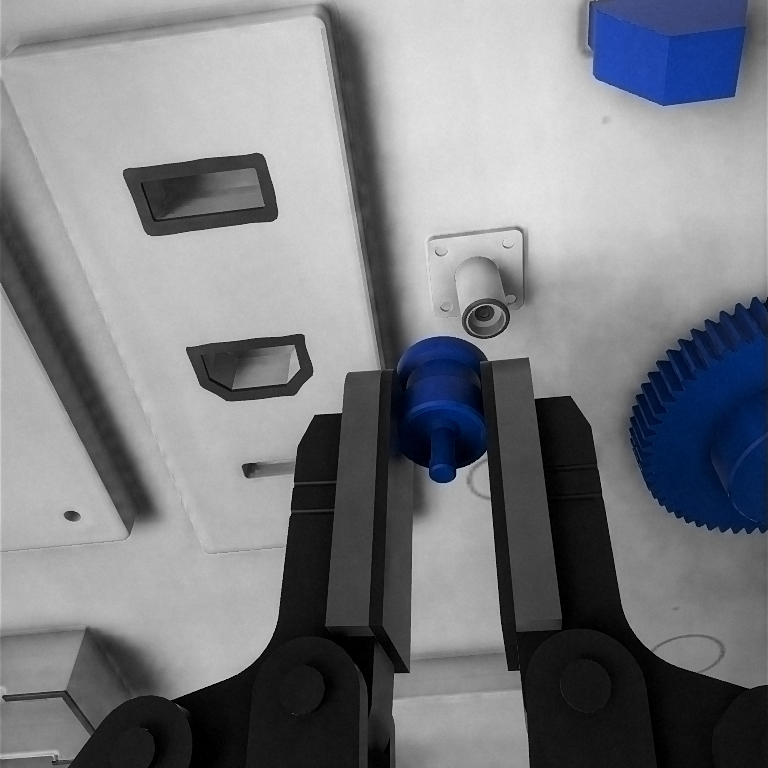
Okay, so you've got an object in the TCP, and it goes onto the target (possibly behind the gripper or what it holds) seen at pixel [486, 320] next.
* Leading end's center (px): [443, 372]
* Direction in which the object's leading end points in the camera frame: [0.07, -0.63, 0.77]
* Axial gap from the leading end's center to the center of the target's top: 0.0170 m
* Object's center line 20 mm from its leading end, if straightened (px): [454, 463]
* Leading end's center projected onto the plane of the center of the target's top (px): [436, 311]

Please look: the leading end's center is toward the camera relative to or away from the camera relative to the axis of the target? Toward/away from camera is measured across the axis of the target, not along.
Toward

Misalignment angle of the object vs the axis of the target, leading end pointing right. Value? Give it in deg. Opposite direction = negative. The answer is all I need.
5

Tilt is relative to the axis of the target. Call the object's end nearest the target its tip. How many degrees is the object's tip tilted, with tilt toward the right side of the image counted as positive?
5°

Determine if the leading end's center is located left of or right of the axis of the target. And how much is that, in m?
Left, 0.0082 m

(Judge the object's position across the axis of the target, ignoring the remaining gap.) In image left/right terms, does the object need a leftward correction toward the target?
No
